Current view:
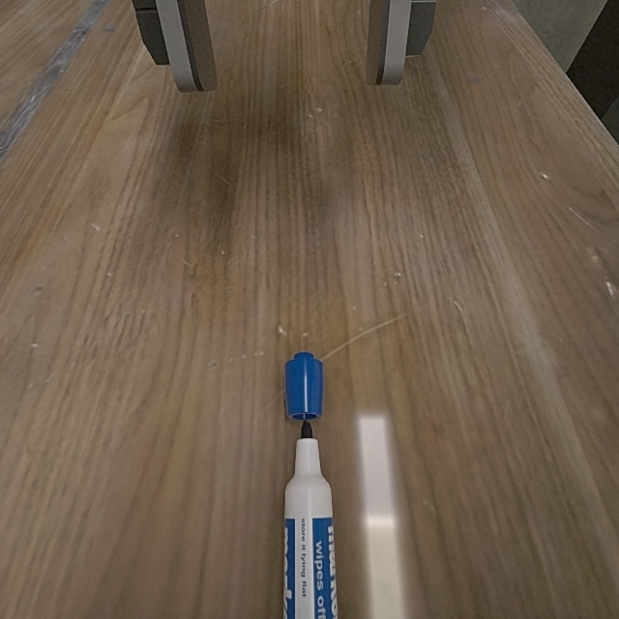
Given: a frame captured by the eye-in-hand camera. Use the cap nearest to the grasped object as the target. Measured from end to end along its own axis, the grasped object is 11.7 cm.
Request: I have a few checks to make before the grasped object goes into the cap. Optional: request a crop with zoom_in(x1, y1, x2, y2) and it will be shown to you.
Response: zoom_in(240, 400, 340, 500)
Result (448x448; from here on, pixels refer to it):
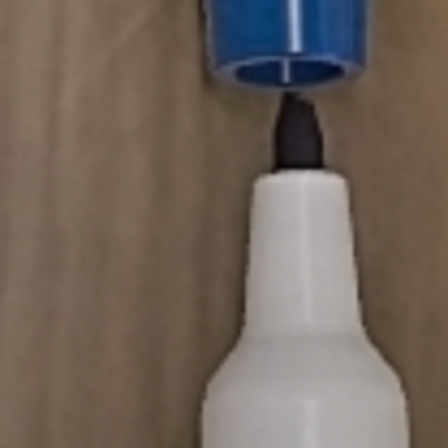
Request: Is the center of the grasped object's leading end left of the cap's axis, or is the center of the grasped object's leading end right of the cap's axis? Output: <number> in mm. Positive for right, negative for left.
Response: 0.3
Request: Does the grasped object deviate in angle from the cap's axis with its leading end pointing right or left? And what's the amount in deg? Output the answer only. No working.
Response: 0 degrees
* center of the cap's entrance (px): (289, 73)
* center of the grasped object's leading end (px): (292, 85)
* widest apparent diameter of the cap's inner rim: 109 px
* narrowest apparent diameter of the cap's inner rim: 25 px
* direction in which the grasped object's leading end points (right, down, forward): [-0.02, -0.87, 0.50]
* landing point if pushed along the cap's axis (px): (292, 77)
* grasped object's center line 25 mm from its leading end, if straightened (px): (297, 375)
